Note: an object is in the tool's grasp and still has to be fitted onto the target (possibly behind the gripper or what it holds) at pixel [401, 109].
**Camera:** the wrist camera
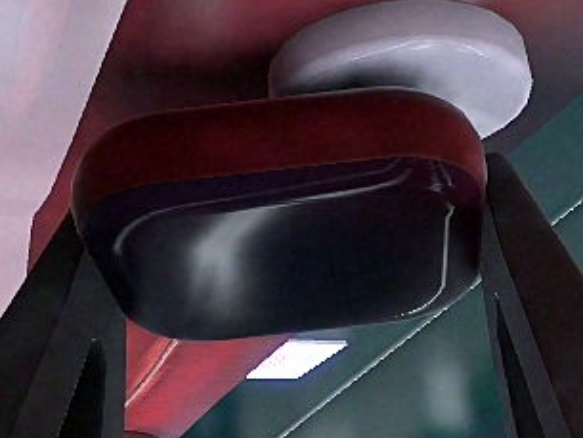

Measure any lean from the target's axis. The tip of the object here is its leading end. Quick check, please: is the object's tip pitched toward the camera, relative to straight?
No
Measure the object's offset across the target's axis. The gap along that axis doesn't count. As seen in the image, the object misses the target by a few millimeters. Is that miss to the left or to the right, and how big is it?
To the left, 14.1 mm
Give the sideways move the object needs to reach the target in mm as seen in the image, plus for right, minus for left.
+14.1 mm
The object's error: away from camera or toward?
Away from the camera.
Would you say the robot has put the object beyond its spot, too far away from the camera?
Yes
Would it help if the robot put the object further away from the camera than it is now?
No
